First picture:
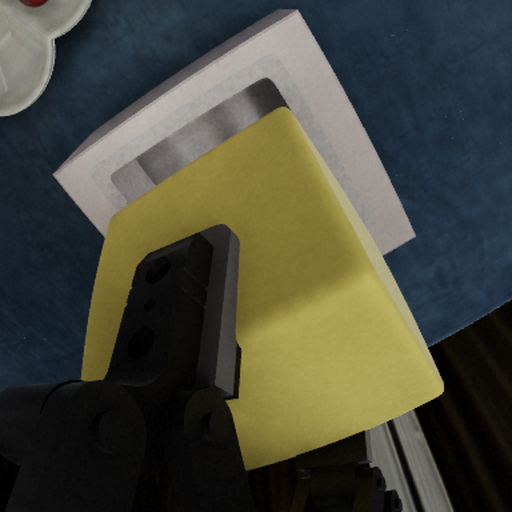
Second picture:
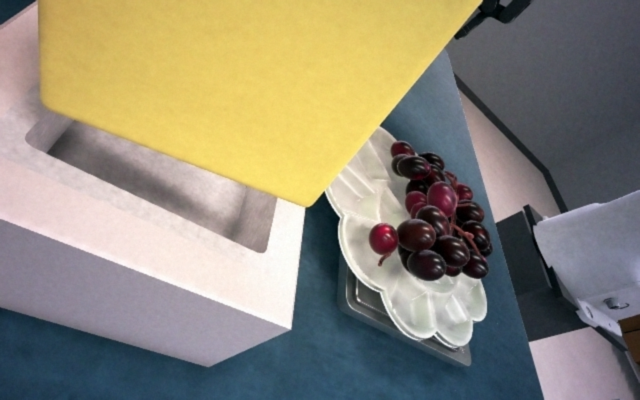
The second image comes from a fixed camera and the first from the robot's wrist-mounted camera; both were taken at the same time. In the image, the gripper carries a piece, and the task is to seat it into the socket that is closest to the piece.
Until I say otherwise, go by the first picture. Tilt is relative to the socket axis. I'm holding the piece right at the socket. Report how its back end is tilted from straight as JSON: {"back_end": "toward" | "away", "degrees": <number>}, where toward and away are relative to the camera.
{"back_end": "away", "degrees": 9}

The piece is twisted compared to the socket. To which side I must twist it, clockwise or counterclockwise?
Clockwise

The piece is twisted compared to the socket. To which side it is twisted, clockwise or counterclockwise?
Counterclockwise

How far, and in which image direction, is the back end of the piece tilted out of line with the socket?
3° to the right

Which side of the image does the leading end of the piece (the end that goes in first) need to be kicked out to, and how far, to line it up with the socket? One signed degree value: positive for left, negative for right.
-3°

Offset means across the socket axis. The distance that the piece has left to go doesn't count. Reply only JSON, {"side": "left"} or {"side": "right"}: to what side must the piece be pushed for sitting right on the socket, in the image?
{"side": "left"}

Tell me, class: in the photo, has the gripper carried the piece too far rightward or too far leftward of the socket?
It has carried it too far rightward.
